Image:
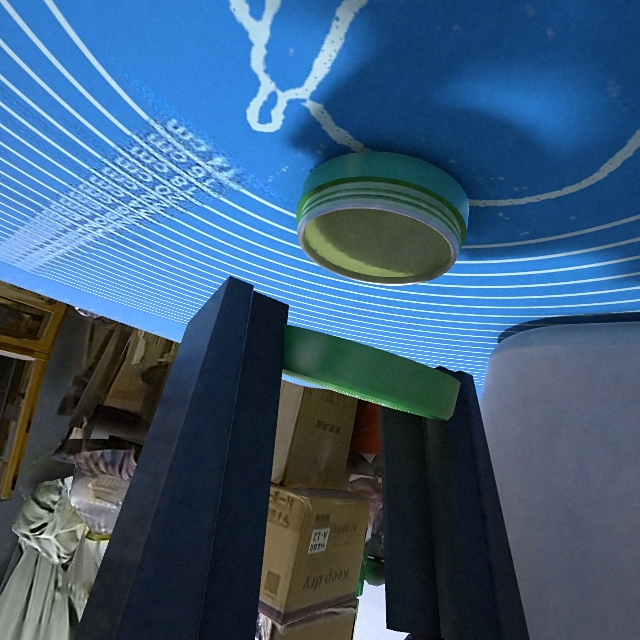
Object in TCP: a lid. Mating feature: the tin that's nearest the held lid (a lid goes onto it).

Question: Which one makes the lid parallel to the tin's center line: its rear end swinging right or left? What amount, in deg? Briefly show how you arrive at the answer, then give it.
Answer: Leading end at (354, 353)
10 mm back along its center line: (341, 397)
If it were straight, that would be at (346, 397)
The difference has a component of 4.7 px left
At about 4.58 px/mm, that's 4.7 / 4.58 = 1.0 mm
Its rear end leans asin(1.0 / 10) = 6° that way, so its leading end points right
Answer: 6° right
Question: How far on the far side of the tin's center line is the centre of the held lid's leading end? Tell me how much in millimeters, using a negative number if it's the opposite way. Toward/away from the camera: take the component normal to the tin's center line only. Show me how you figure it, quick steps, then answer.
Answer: Leading end at (354, 353), tin at (374, 253)
Gap along the axis ≈ 28.3 mm
Pushed straight on, it lands at (374, 243)
Its miss has a component of 10.0 px closer to the camera
Scale that way ≈ 1.93 px/mm
Offset = 10.0 / 1.93 = 5.2 mm
Answer: -5.2
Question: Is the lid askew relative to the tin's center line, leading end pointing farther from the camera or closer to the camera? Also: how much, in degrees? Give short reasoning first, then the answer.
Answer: If it were straight, the lid would be seen about 77° from end-on
It's seen about 85° from end-on
Its rear end leans 85 - 77 = 8° farther from the camera, so its leading end points closer to the camera
Answer: 8° closer
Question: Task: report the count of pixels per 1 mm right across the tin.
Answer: 3.9
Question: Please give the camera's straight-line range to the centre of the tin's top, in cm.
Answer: 10.3 cm
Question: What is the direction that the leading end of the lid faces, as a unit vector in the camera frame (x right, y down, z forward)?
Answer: [0.29, -0.94, 0.15]
